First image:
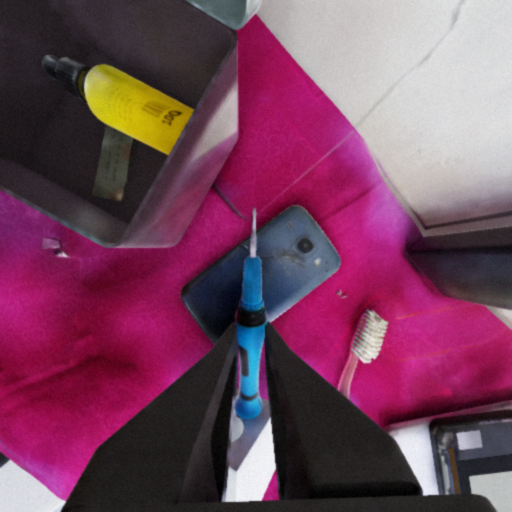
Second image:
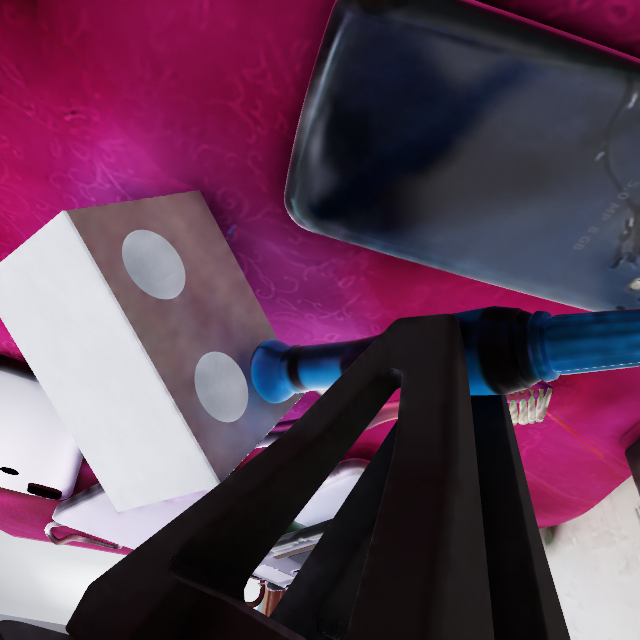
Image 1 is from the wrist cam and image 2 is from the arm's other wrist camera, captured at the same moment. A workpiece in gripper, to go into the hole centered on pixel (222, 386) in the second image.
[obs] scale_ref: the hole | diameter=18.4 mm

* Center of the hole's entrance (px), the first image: (227, 427)
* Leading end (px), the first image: (248, 405)
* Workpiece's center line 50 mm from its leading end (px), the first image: (250, 338)
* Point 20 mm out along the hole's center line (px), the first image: (228, 392)
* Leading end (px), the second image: (272, 371)
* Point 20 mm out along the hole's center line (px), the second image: (283, 362)
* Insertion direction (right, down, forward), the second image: [-0.80, 0.34, 0.49]
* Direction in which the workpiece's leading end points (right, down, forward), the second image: [-0.75, 0.13, 0.65]
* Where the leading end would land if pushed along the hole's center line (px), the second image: (260, 375)
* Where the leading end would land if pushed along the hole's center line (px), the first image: (248, 412)
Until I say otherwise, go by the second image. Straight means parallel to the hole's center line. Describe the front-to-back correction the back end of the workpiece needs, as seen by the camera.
Leaning away from the camera
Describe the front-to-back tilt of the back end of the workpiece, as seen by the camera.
Leaning toward the camera
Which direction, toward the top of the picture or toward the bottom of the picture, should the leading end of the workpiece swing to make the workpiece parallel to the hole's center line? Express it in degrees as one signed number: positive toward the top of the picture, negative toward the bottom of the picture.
-10.9
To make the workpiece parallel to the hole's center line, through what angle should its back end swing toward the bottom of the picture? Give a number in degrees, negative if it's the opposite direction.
-10.9
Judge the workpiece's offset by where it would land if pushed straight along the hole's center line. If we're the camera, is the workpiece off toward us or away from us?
away from us
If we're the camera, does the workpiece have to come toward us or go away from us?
toward us
